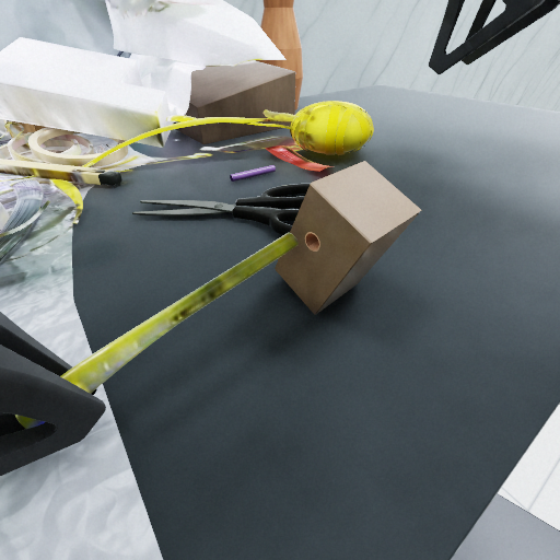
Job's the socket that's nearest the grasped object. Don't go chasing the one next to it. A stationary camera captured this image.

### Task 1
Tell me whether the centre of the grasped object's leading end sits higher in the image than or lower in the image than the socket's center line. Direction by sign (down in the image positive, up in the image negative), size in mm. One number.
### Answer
-5.5
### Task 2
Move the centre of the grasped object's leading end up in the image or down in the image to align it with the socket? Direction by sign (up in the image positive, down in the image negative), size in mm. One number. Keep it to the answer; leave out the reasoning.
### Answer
-5.5
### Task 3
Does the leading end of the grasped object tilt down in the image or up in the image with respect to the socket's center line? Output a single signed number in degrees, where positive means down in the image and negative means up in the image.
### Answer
-5
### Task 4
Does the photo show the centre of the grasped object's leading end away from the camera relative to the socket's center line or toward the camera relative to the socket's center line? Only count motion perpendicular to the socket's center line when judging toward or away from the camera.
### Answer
away
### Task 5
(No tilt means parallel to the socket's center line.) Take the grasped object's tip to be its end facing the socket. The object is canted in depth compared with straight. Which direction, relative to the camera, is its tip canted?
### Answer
Toward the camera
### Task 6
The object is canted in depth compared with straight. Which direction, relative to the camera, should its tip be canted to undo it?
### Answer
Away from the camera
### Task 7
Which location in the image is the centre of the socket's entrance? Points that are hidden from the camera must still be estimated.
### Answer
(312, 241)
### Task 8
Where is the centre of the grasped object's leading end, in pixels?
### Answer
(294, 238)
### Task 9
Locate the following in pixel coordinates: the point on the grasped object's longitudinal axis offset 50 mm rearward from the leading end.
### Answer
(204, 297)
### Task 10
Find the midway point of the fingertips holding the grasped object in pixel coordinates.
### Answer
(89, 410)
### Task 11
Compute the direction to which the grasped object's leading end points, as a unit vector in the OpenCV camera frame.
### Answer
[0.73, -0.53, 0.42]
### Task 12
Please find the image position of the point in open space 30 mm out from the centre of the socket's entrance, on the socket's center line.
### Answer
(263, 268)
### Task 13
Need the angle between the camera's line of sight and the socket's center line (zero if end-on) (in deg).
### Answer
50°
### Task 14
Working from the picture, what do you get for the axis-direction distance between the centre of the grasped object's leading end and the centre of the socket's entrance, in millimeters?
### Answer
6.3 mm
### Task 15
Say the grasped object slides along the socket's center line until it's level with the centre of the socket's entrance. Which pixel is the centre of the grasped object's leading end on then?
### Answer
(303, 233)
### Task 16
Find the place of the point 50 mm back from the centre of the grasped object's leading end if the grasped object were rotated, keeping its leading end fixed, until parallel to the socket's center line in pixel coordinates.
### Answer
(201, 286)
